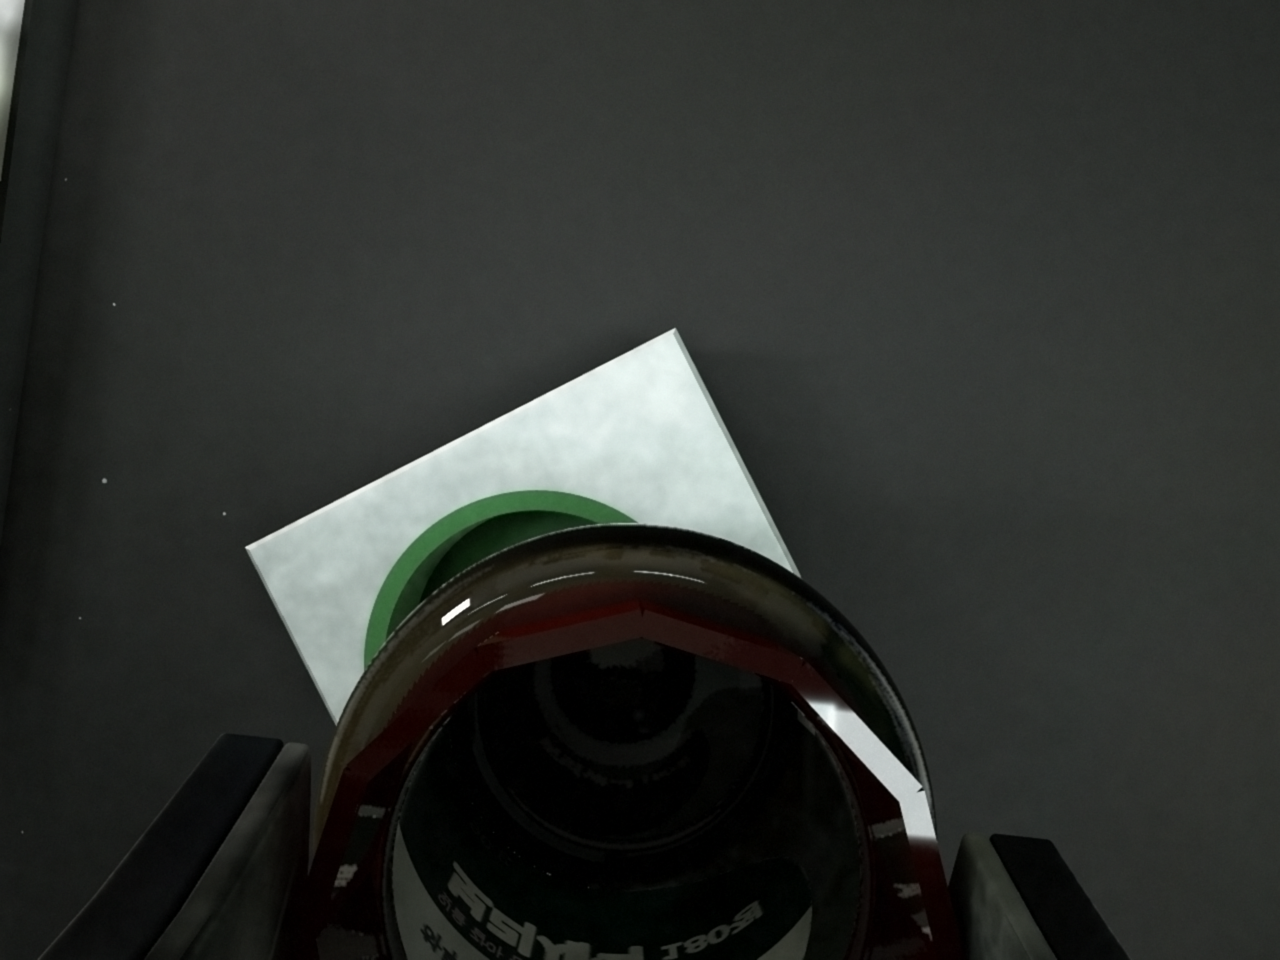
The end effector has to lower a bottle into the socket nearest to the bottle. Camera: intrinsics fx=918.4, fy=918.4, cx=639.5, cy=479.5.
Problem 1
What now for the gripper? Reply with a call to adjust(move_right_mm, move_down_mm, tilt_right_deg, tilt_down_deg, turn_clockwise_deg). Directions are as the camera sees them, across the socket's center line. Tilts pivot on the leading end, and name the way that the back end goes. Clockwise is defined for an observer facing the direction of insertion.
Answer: adjust(-19.0, -3.4, -2, 6, 0)
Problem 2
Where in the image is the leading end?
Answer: [624, 698]
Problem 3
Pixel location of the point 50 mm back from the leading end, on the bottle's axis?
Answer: [625, 755]
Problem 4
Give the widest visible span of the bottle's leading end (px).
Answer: 315 px
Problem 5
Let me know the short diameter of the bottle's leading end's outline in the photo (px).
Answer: 308 px
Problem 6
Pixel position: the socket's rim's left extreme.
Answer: [383, 663]
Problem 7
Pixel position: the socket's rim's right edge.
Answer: [691, 665]
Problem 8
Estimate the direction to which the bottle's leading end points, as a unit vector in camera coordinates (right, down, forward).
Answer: [-0.02, 0.08, 1.00]
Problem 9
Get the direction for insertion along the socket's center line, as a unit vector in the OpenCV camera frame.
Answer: [0.02, -0.02, 1.00]
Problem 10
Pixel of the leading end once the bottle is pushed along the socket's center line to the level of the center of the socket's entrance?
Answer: [627, 680]
